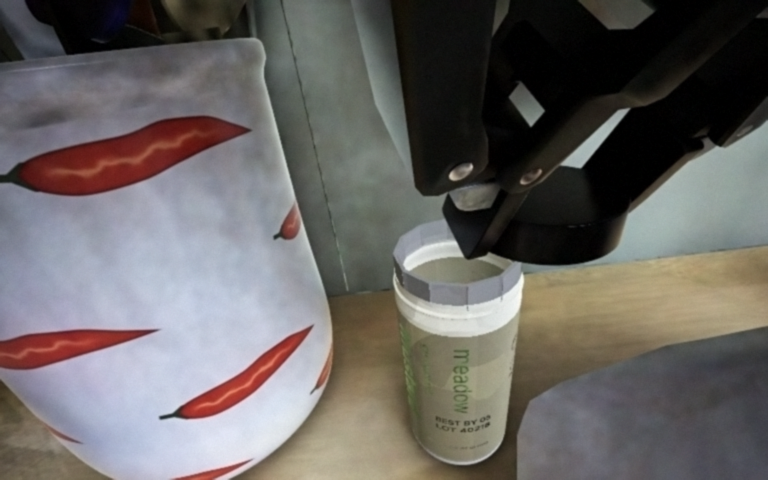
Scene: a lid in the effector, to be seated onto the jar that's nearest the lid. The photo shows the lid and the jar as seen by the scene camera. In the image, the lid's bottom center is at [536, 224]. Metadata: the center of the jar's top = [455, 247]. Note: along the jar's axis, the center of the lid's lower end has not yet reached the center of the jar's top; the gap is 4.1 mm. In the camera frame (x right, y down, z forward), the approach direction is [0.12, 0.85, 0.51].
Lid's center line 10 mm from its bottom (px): [540, 198]
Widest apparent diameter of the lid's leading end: 159 px
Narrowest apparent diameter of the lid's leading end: 71 px
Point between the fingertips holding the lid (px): [528, 221]
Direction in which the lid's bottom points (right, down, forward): [0.10, 0.85, 0.52]
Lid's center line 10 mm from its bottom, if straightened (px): [539, 198]
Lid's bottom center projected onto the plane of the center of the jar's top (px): [535, 234]
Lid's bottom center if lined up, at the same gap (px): [455, 237]
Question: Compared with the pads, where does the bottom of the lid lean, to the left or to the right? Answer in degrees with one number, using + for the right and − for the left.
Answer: 1
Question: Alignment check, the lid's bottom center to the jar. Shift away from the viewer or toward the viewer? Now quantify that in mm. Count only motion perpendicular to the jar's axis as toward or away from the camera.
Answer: Toward, 11 mm
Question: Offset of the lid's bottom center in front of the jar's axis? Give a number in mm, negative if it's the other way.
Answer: -11
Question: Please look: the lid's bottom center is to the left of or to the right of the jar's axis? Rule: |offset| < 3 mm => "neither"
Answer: Right
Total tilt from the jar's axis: 1 degree
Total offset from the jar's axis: 29 mm
